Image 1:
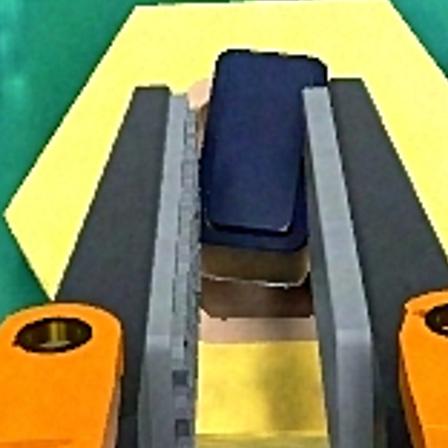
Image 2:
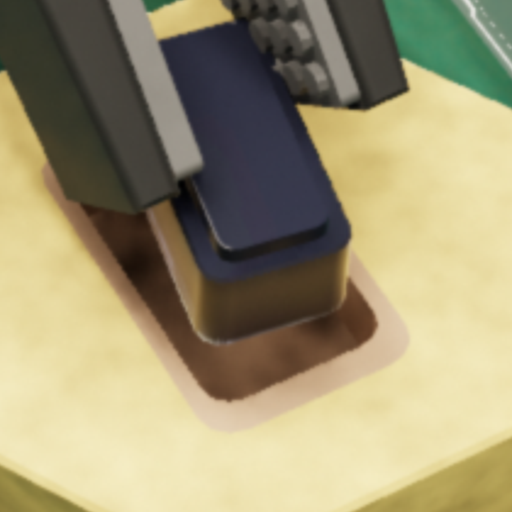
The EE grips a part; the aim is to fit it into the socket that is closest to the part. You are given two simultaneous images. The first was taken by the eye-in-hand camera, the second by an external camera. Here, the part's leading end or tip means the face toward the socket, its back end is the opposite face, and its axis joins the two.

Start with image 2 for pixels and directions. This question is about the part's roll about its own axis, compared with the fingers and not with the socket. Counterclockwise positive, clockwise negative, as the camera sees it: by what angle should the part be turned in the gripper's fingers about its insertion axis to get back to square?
9°
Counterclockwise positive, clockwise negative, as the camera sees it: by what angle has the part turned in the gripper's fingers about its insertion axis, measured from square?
-9°
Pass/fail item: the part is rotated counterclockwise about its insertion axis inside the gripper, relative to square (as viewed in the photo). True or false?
False
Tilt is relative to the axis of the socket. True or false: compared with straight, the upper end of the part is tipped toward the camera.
True
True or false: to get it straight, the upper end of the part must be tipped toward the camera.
False
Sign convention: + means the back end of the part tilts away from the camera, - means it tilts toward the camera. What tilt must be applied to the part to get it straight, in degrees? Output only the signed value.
+4
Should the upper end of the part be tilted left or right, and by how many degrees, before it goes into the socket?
Left, 2 degrees
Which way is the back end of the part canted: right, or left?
It's canted right.
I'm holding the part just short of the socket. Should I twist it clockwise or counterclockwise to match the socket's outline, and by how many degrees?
Counterclockwise, 9 degrees.
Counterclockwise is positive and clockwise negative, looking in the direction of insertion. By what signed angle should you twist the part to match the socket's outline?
+9°
